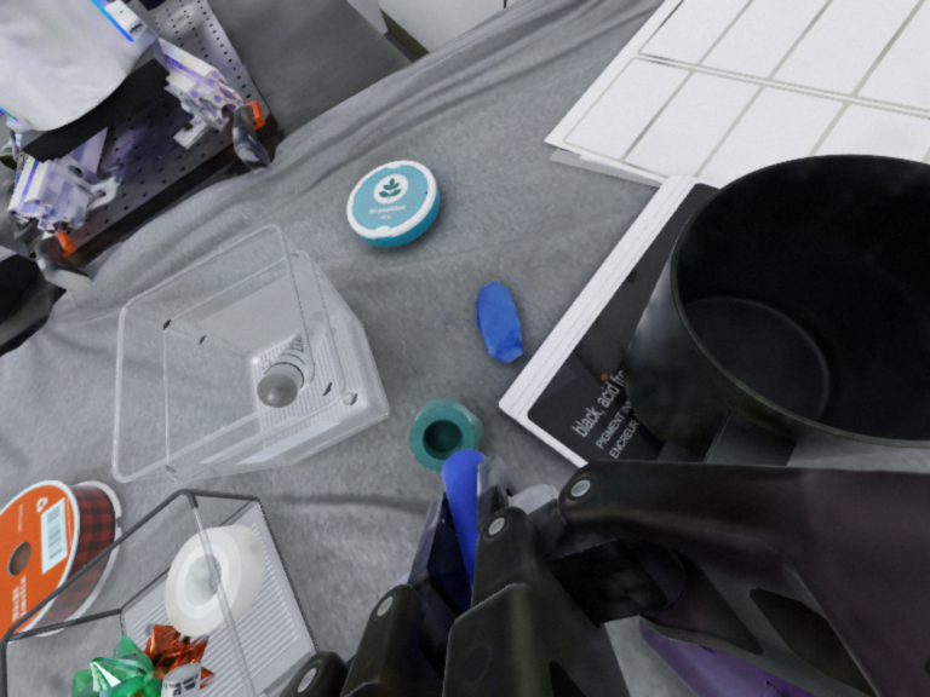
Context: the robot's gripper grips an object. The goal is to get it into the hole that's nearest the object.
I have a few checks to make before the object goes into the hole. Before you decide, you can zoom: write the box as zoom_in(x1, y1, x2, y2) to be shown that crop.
zoom_in(380, 420, 520, 560)
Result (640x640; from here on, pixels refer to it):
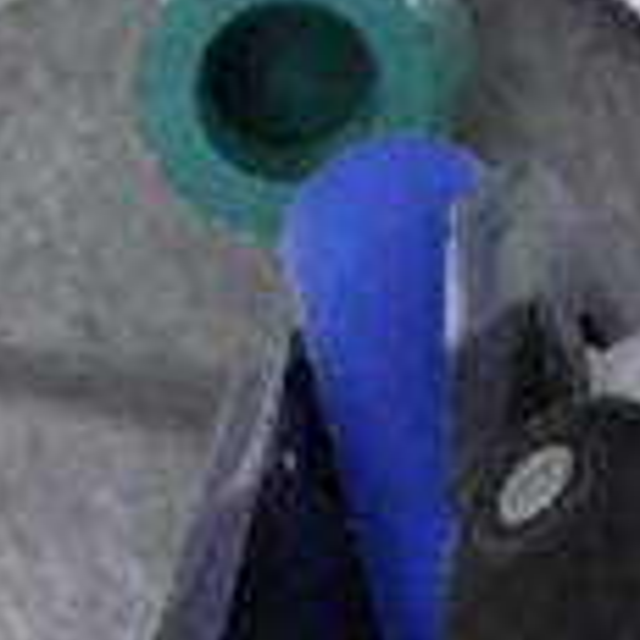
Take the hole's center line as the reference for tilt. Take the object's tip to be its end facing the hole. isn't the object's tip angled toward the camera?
yes
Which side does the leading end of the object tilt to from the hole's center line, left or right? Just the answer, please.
left
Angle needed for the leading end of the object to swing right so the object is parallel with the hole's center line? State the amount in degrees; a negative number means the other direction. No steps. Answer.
8.7
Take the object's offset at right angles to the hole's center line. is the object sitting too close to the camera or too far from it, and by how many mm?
too far from the camera, 2 mm
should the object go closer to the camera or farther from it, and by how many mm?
closer to the camera, 2 mm
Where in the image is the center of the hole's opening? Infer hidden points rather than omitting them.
(287, 90)
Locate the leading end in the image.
(388, 222)
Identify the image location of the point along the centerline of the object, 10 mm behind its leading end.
(419, 317)
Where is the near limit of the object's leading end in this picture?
(391, 133)
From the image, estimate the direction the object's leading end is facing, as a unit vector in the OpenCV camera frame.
[-0.22, -0.38, 0.90]
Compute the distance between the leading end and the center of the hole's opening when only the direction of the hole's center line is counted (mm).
34
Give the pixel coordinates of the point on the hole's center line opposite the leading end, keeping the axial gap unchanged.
(283, 209)
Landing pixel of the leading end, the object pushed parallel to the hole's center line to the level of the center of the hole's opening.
(370, 101)
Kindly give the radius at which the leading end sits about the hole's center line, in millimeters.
8
